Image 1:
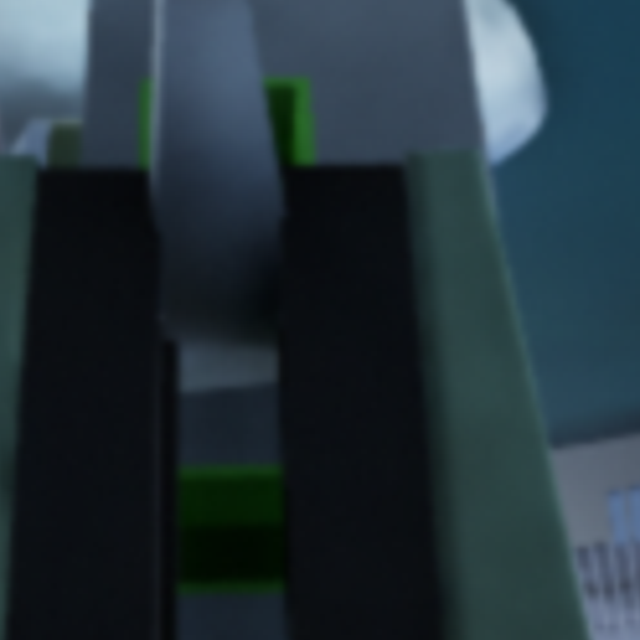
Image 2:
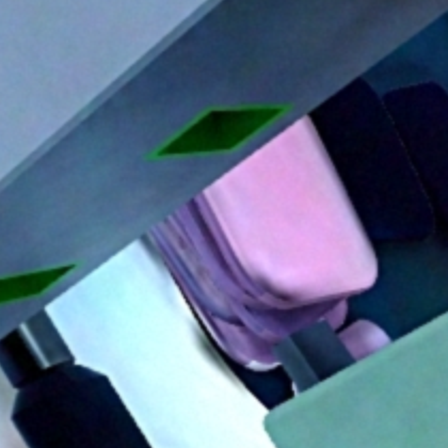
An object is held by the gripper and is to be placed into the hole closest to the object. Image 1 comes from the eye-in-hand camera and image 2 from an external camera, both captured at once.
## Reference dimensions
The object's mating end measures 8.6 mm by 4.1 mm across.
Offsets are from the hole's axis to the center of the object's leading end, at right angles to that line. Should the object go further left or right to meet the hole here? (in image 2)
right
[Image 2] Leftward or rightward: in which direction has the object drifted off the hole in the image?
Leftward
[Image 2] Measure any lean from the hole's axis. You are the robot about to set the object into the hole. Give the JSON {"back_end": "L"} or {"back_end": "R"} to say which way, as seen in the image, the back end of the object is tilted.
{"back_end": "R"}
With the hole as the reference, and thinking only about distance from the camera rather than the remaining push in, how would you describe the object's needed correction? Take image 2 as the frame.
Closer to the camera
